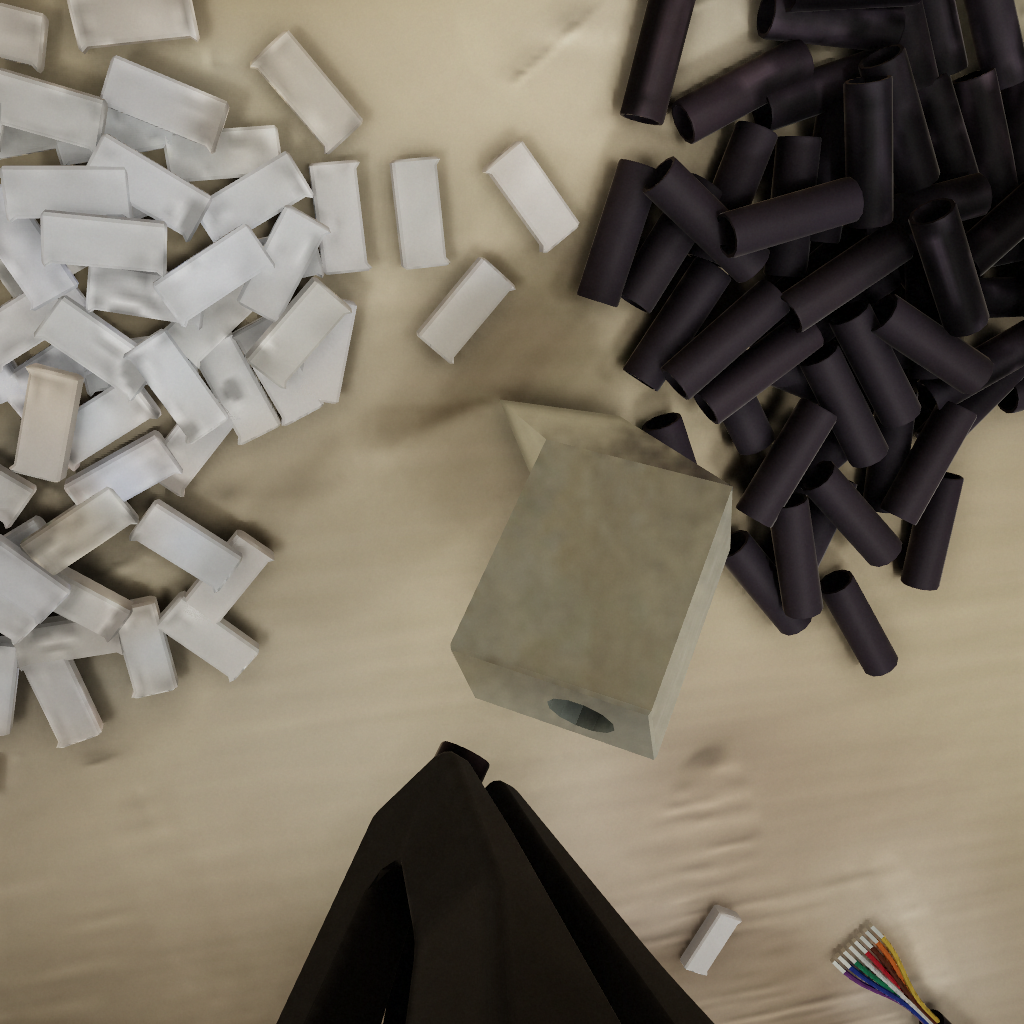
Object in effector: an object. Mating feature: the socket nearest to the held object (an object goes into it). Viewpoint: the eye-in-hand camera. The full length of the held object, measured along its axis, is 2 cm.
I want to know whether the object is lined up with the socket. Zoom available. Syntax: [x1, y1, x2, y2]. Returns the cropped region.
[240, 550, 610, 920]
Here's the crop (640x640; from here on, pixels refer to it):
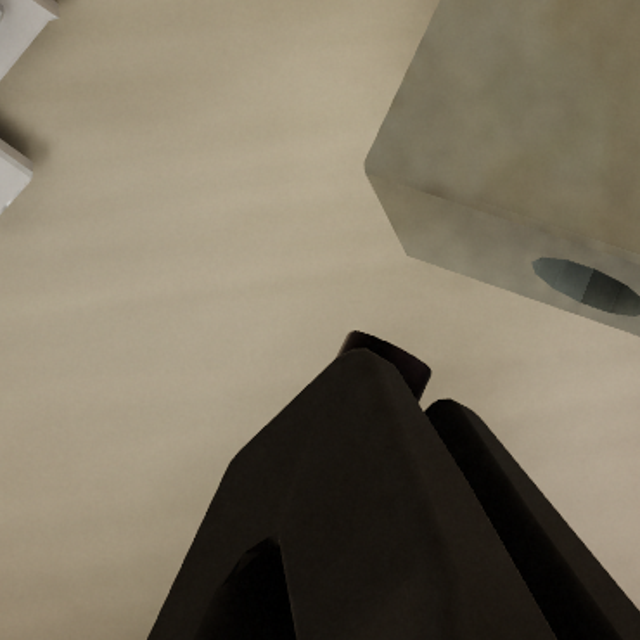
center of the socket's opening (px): x=589, y=287
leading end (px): x=391, y=350
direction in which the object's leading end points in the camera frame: [0.42, -0.83, 0.36]
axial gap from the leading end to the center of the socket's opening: 8.2 mm
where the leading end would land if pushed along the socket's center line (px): x=436, y=247
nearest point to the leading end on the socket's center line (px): x=546, y=397
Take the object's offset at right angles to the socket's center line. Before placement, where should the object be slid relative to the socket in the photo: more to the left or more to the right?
It should be slid more to the right.
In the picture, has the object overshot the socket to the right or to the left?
It has overshot to the left.
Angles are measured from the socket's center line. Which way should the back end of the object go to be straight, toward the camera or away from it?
Toward the camera, by 4°.
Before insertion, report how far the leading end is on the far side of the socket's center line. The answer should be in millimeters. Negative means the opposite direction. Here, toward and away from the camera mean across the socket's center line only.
+6.1
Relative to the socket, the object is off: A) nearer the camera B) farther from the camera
B
